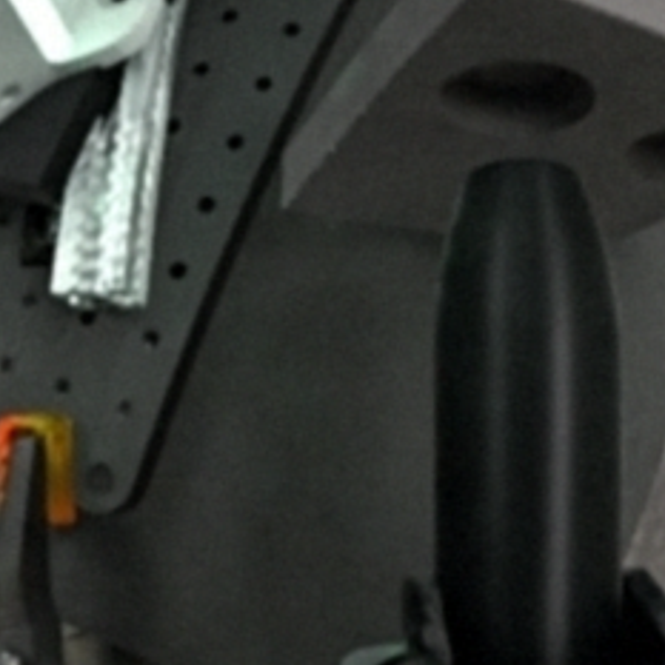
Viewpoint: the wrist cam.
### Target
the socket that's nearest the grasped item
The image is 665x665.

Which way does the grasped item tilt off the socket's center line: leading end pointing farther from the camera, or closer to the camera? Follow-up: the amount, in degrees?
Closer, 4°
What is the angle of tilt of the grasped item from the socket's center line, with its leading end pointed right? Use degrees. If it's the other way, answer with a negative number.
1
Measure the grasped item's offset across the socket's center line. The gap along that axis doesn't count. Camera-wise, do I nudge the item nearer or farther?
farther
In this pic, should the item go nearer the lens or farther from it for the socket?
Farther
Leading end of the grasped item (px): [522, 174]
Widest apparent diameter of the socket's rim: 160 px
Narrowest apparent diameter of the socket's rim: 76 px
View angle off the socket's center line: 60°
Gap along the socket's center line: 20 mm
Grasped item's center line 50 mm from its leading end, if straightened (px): [530, 404]
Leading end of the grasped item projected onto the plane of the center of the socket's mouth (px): [518, 95]
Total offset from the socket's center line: 3 mm
